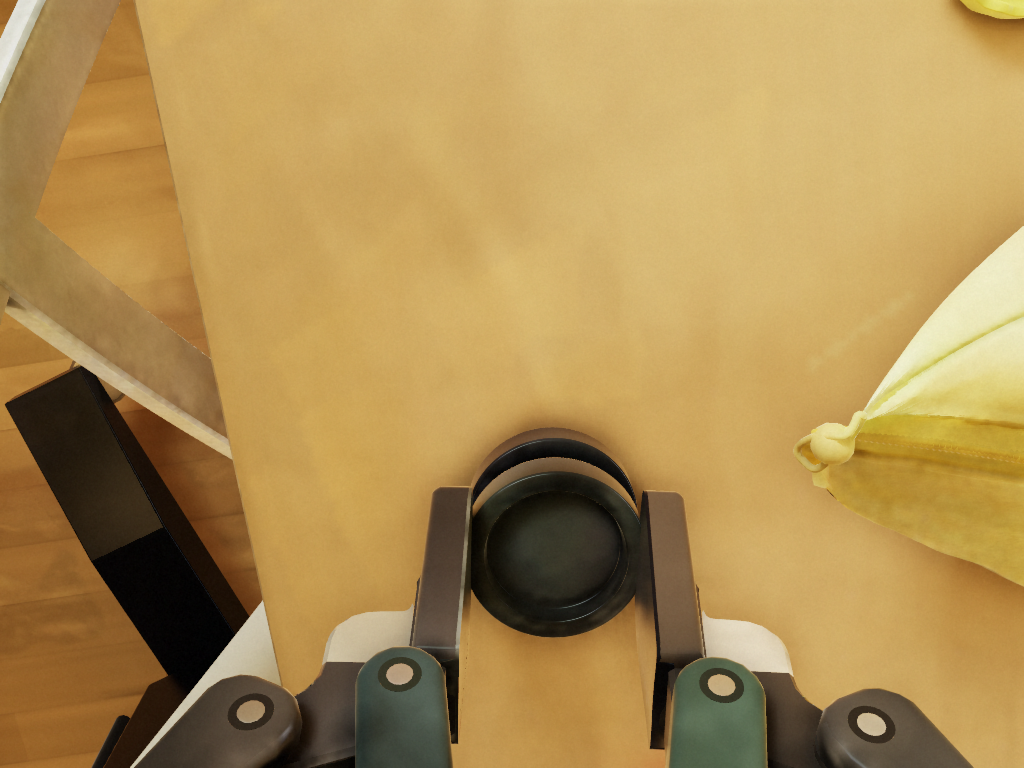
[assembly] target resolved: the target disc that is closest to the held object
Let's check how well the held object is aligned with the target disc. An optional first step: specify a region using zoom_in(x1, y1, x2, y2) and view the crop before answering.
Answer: zoom_in(390, 370, 720, 700)
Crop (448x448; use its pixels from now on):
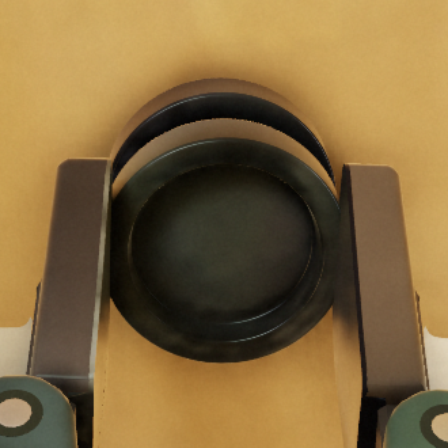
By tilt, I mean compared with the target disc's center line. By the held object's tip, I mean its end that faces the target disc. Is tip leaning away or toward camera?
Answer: toward
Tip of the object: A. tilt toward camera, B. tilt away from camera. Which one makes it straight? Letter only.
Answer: B
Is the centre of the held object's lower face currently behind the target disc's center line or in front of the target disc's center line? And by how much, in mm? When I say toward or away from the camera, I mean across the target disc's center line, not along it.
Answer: Behind, 0.8 mm
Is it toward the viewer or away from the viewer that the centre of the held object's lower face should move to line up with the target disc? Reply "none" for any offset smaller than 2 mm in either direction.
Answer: none
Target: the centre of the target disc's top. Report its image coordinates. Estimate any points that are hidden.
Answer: x=221, y=204
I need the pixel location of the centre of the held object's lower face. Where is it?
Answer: x=221, y=229
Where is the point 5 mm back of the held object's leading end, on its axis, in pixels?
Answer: x=223, y=246
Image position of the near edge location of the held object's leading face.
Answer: x=204, y=118
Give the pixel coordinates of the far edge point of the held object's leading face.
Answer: x=238, y=334
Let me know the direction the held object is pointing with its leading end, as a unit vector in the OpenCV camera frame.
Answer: [-0.01, -0.30, 0.95]
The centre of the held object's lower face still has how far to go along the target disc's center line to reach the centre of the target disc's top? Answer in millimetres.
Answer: 6.4 mm
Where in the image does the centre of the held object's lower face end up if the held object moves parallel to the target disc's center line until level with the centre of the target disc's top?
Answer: x=218, y=210
